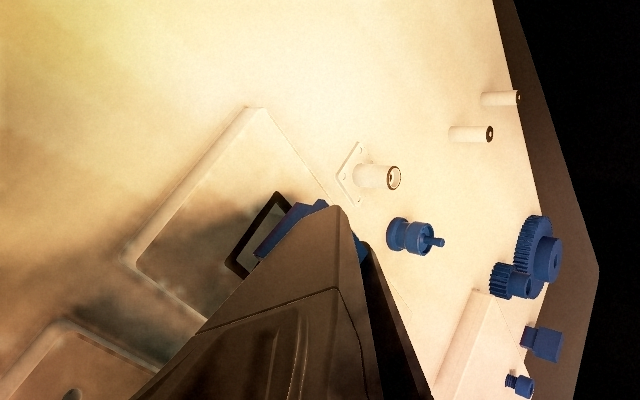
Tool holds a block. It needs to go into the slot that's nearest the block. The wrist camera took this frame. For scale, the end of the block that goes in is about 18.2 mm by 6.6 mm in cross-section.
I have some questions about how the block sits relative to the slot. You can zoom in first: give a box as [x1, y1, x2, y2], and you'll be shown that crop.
[180, 140, 340, 300]
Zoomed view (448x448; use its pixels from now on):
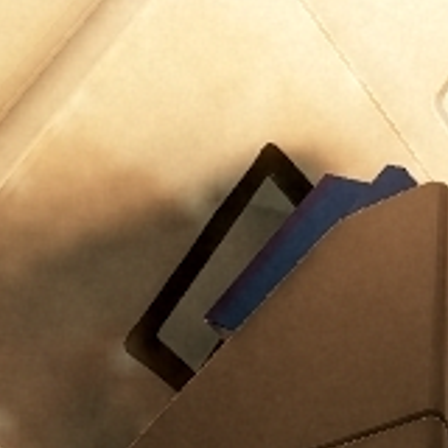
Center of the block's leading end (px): [286, 266]
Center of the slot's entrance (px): [236, 273]
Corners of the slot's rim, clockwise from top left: [270, 170], [309, 217], [201, 378], [154, 335]
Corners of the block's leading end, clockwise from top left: [326, 172], [363, 218], [245, 362], [202, 317]
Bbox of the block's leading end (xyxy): [202, 172, 363, 362]
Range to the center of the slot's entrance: 11.3 cm
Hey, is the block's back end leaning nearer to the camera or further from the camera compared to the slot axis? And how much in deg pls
8° nearer
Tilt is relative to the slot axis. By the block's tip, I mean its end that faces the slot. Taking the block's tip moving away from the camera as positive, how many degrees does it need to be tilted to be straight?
-8°
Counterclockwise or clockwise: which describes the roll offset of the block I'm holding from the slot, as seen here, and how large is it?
Clockwise, 3°.
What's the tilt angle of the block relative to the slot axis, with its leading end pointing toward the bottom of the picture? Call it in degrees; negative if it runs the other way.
-3
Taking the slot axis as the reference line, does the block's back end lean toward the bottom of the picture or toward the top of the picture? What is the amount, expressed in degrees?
3° down
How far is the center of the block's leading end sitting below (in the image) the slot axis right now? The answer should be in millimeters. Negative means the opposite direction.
-1.9
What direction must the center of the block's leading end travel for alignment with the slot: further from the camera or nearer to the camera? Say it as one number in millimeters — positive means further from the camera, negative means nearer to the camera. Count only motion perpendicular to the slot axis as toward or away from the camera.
-1.7
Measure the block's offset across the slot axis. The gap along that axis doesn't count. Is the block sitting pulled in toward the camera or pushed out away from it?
Pushed out away from the camera, 1.7 mm.
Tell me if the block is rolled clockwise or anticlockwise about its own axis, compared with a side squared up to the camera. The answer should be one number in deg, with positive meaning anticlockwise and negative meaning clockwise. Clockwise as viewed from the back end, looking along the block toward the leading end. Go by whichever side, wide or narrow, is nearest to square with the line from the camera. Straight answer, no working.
-25
